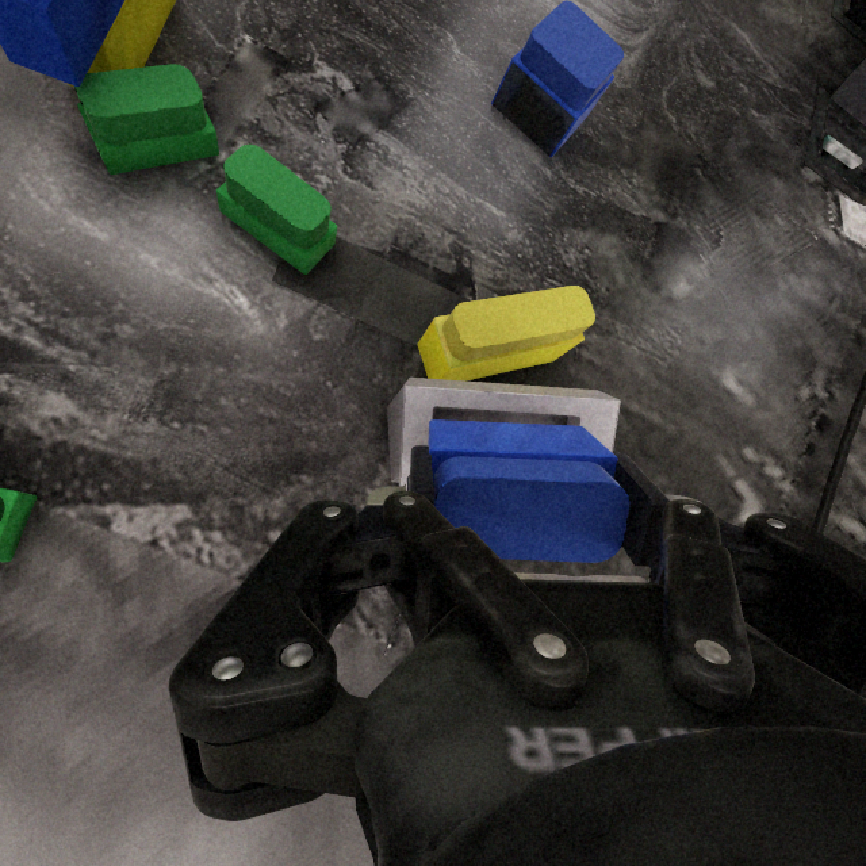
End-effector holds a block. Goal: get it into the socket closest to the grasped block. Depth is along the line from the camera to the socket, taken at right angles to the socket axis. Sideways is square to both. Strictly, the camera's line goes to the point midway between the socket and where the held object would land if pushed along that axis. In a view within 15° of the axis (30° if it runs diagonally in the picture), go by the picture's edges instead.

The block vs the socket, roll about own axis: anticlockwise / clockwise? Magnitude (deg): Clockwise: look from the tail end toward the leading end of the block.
1 deg anticlockwise

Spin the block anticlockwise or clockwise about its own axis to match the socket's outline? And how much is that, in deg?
1 deg clockwise

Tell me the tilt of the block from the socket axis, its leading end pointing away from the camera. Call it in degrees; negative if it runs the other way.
-4

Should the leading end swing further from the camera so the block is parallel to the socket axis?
Yes
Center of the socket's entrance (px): (503, 448)
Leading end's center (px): (503, 459)
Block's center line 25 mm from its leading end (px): (513, 482)
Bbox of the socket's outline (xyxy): [427, 406, 581, 489]
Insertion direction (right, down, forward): [0.03, -0.23, 0.97]
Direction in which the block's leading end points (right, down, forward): [-0.01, -0.28, 0.96]
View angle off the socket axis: 16 deg
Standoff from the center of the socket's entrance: 16.5 mm
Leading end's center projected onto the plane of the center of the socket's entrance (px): (499, 448)
